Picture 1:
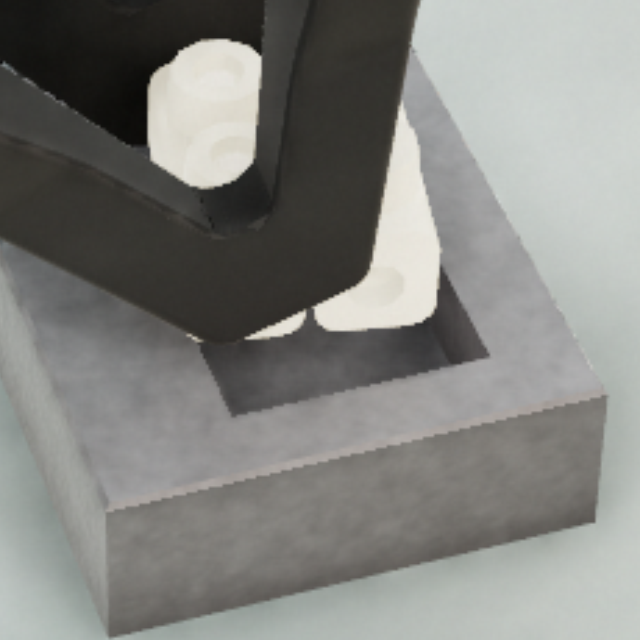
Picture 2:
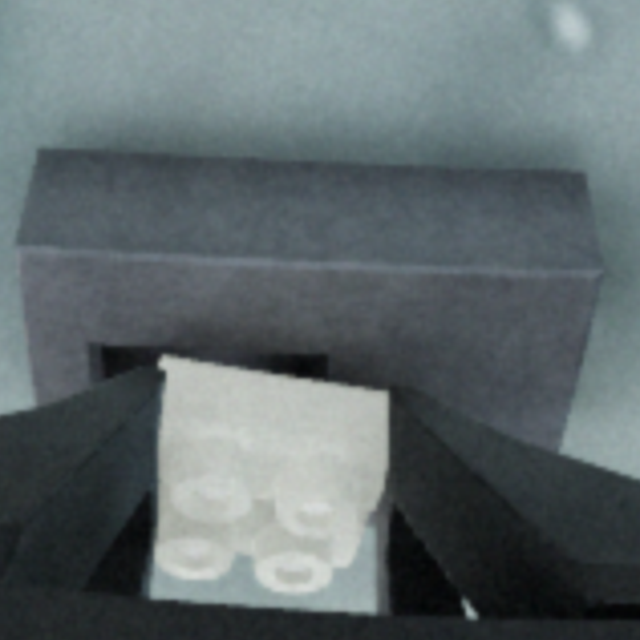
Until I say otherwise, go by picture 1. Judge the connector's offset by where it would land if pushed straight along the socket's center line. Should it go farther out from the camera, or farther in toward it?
Farther in toward the camera, 4.8 mm.
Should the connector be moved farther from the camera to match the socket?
No
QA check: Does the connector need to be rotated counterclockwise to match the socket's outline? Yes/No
Yes
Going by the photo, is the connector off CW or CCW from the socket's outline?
It's off 10.3° CW.
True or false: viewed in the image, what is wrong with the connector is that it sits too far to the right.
False
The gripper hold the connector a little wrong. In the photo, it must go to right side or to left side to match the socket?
Right side
